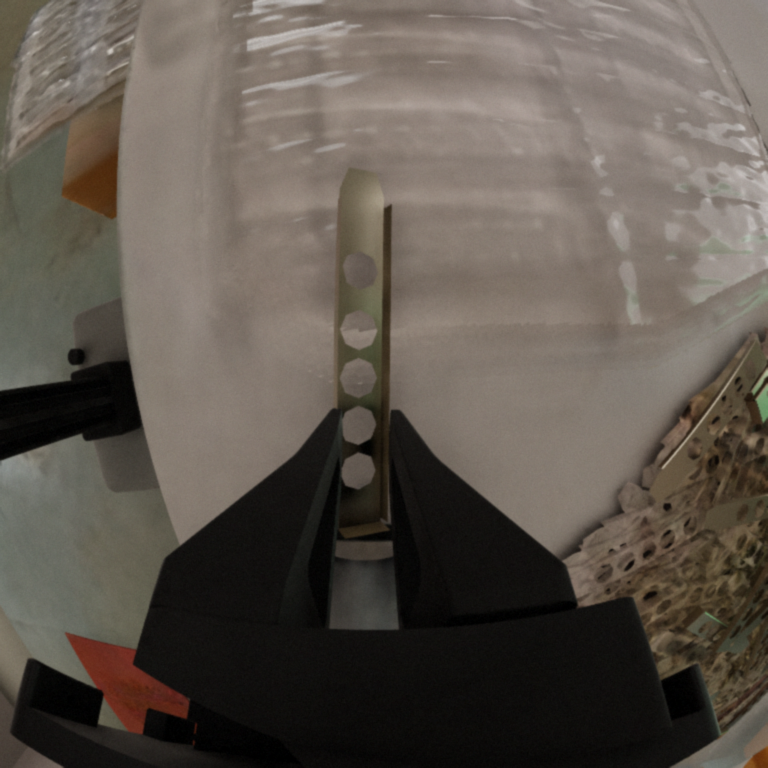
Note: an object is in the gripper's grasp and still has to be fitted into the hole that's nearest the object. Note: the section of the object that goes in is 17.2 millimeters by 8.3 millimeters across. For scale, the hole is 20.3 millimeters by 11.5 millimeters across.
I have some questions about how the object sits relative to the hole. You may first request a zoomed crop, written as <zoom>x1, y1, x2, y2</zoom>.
<zoom>220, 320, 480, 580</zoom>
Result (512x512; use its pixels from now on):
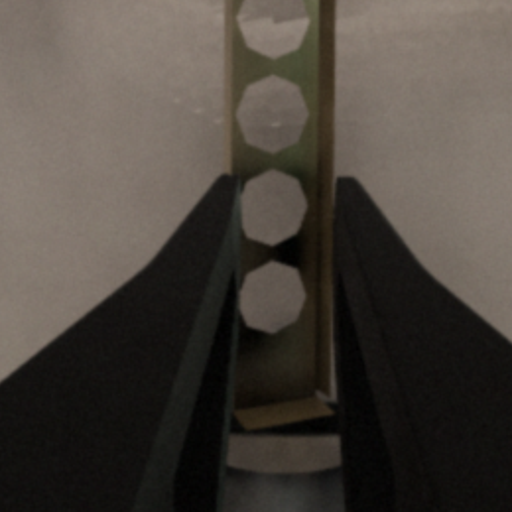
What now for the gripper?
Turn the object 24.4° clockwise, as seen from its rear end. Then push it straight in.
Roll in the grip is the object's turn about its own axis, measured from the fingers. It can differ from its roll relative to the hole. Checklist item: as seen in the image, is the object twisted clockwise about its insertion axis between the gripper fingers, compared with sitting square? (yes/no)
No
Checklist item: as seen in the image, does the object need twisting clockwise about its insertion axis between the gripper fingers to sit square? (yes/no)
Yes
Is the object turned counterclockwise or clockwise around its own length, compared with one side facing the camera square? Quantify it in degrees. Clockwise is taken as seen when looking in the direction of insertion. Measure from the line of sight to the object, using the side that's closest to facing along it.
counterclockwise, 23.8°
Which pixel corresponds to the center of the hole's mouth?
(283, 417)
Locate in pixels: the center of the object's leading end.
(282, 412)
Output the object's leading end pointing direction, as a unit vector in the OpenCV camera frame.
[-0.02, 1.00, 0.09]
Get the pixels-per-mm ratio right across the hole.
6.0
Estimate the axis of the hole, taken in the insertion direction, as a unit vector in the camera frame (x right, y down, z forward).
[-0.01, 1.00, 0.09]
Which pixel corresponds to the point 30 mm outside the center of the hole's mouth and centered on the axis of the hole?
(283, 244)
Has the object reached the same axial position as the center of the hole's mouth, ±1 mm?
yes
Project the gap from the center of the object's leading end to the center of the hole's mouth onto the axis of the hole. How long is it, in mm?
0.8 mm
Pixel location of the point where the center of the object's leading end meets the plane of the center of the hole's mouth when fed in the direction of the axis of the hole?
(282, 416)
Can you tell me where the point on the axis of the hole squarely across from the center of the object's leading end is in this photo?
(283, 413)
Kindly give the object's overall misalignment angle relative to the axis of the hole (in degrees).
0.8°
